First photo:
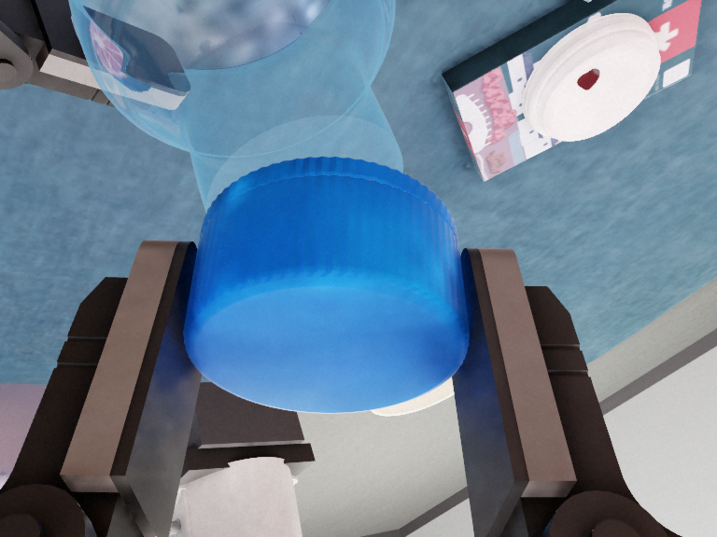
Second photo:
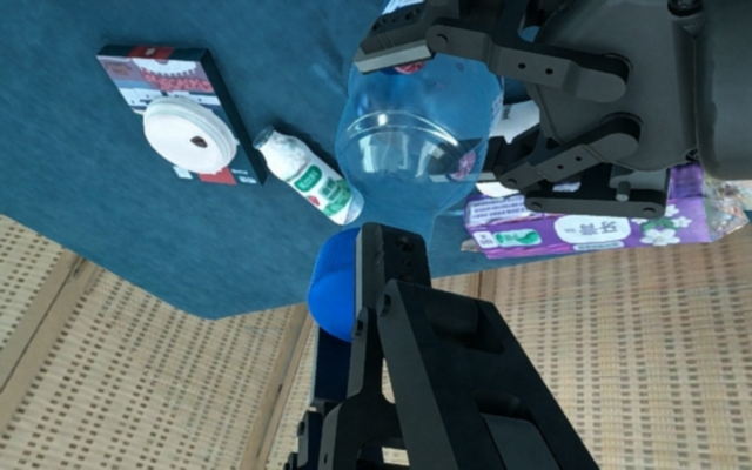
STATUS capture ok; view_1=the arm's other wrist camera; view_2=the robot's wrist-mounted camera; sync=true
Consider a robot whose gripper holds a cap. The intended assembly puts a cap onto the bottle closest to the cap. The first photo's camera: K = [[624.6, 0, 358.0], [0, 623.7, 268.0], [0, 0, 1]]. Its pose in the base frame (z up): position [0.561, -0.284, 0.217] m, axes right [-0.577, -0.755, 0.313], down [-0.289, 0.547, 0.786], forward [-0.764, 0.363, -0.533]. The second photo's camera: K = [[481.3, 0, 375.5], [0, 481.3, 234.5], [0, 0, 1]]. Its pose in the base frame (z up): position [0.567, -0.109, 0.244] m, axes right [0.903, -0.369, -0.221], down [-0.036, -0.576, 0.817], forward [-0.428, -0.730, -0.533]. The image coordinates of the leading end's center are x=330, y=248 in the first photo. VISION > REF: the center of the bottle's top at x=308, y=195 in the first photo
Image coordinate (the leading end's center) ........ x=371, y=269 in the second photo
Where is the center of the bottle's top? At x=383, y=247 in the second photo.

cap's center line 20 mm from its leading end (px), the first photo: x=327, y=359
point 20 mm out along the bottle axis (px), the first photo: x=345, y=292
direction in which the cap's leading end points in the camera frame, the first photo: [-0.01, -0.80, 0.59]
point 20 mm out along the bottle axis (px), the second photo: x=371, y=294
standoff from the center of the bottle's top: 10.0 mm
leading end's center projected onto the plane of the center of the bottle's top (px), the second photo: x=377, y=246
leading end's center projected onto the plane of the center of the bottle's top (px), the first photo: x=313, y=203
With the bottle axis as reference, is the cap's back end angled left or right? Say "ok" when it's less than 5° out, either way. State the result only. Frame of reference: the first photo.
left
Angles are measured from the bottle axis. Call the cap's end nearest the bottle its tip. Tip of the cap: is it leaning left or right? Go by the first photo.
Right.
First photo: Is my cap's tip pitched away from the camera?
Yes.
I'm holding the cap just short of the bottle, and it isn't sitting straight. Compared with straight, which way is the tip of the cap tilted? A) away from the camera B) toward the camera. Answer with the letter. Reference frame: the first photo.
A
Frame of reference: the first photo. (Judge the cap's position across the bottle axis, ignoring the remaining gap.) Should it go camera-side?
Yes.
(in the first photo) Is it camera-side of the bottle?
No.
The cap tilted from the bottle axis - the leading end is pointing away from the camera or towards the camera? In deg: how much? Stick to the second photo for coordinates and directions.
away, 17°
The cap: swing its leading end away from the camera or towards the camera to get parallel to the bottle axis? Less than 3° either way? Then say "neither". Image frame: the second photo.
towards
